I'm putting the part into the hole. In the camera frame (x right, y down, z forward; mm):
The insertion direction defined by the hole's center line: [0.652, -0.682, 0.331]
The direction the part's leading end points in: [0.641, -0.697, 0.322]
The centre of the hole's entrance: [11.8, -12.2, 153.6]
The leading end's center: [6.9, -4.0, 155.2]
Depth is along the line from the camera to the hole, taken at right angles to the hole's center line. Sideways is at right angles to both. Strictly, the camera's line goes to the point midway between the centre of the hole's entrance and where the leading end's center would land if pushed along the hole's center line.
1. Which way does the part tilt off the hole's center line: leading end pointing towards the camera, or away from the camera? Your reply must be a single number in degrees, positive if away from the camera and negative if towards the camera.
-0.6
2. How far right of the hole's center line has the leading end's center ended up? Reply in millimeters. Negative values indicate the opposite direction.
2.1
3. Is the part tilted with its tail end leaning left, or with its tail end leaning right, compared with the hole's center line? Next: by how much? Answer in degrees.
right, 1.1°
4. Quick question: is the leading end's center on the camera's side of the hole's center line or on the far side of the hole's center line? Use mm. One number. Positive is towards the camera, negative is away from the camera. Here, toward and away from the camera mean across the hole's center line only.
-4.6
